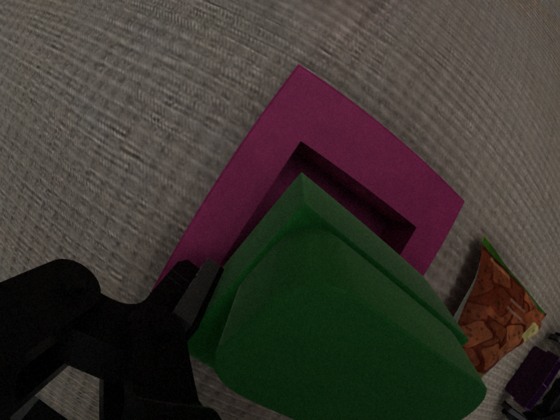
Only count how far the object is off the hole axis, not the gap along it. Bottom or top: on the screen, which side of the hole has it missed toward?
bottom
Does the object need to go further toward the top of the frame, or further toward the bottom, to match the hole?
Further toward the top
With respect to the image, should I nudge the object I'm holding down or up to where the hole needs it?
up
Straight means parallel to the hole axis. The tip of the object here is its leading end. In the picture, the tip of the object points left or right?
right
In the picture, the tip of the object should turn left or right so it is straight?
left
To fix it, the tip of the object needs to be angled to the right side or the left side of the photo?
It needs to be angled to the left side.
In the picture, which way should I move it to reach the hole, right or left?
right
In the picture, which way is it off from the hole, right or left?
left
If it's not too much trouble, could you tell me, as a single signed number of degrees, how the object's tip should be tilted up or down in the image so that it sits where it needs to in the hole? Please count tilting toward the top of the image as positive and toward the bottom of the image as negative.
-11.1°
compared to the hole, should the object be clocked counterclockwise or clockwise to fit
counterclockwise
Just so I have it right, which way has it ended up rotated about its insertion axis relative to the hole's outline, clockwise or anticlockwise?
Clockwise
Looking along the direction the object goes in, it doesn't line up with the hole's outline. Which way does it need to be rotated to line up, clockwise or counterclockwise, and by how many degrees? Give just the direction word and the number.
counterclockwise 4.8
